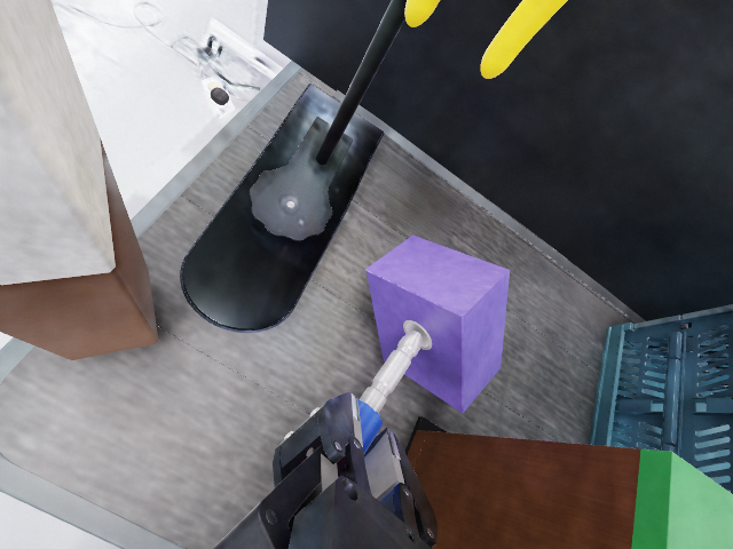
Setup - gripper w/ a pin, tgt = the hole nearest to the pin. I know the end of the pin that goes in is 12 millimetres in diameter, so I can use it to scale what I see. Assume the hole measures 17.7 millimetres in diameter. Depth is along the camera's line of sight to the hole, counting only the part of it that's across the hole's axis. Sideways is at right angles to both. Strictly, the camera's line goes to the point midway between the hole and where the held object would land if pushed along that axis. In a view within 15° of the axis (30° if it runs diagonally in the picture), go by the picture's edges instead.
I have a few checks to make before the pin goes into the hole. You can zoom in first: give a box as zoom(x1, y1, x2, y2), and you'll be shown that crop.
zoom(340, 290, 460, 410)
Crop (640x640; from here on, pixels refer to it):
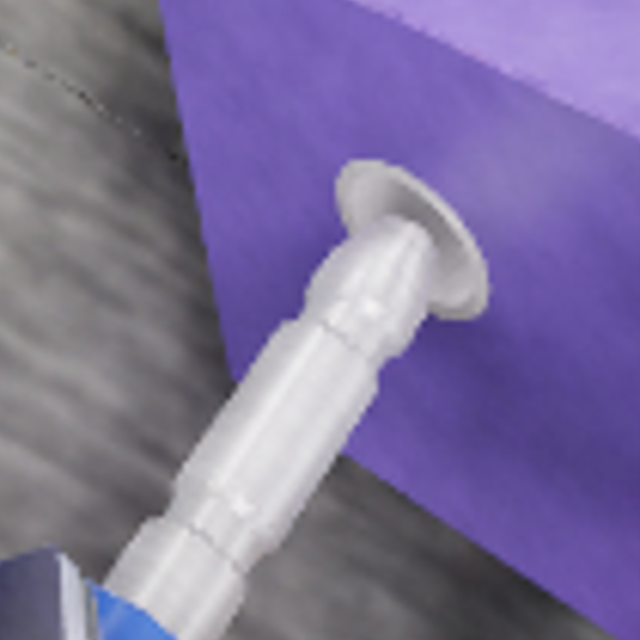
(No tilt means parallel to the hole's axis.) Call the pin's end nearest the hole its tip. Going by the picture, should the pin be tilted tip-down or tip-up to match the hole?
tip-down
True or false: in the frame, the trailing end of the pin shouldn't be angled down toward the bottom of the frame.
True
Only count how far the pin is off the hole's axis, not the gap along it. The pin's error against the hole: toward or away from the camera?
Toward
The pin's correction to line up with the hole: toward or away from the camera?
Away
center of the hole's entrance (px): (410, 240)
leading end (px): (408, 237)
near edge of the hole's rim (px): (440, 212)
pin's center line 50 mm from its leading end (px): (159, 612)
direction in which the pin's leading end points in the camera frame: [0.55, -0.63, 0.54]
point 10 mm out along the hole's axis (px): (352, 294)
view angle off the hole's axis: 60.2 degrees
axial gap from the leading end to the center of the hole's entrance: 2.3 mm
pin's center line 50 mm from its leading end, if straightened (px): (84, 542)
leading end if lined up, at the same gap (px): (397, 252)
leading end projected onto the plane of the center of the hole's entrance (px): (421, 225)
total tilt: 11.2 degrees
